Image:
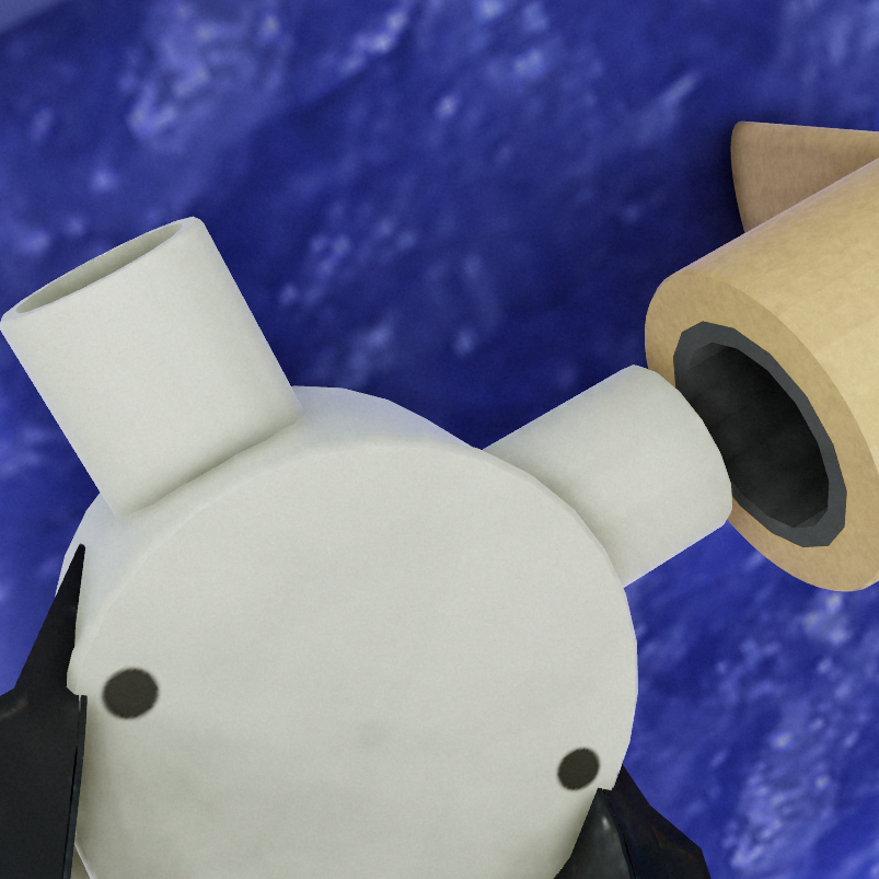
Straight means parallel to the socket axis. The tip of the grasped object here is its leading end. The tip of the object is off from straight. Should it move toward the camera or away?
away
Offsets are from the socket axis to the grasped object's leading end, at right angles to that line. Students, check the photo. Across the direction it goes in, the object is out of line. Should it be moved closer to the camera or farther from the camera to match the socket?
Closer
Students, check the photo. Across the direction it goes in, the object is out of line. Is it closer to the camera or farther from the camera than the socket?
Farther
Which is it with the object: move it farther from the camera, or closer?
Move it closer to the camera, 14.1 mm.
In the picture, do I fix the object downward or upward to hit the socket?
Fix it downward in the picture.
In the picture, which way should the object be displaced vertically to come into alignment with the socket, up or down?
Down
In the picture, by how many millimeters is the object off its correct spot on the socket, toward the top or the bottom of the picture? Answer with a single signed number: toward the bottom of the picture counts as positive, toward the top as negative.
-4.3 mm
